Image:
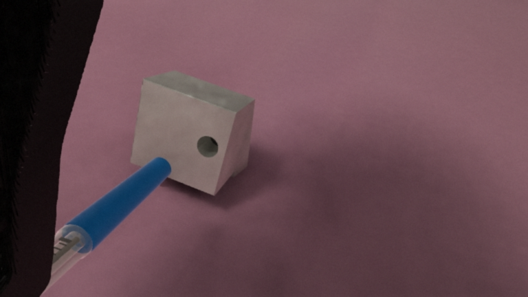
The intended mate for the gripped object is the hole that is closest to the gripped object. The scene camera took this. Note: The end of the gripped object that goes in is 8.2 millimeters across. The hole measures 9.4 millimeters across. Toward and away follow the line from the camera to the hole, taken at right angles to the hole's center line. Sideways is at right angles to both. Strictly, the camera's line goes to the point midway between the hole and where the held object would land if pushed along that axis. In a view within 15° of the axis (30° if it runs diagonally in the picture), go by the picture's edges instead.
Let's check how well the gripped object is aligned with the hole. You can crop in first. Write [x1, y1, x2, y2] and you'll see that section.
[140, 90, 270, 220]
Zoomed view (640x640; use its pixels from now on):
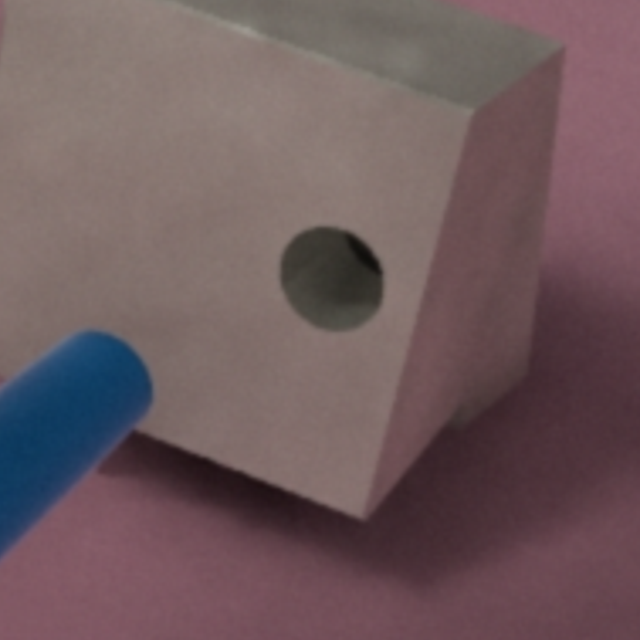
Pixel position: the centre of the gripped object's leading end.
(107, 376)
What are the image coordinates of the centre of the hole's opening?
(331, 279)
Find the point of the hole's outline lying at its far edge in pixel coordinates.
(293, 309)
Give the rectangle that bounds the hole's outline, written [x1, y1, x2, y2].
[279, 226, 383, 331]
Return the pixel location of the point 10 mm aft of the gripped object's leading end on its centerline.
(30, 442)
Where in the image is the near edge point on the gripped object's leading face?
(142, 348)
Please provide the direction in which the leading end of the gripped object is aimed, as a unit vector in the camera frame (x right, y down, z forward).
[0.24, -0.38, 0.89]
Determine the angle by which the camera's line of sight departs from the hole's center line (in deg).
30°
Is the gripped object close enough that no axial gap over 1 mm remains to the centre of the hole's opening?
no
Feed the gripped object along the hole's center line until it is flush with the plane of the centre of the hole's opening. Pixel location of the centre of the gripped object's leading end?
(271, 256)
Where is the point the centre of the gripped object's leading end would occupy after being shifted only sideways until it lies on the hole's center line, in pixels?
(179, 405)
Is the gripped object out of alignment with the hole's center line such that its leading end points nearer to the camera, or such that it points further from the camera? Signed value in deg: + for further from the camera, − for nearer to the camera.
-3
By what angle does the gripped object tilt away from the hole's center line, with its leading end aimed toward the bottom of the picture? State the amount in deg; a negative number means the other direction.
-3
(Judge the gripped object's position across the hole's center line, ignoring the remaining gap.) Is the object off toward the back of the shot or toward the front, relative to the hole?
Toward the back
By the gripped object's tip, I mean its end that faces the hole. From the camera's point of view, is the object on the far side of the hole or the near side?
The far side
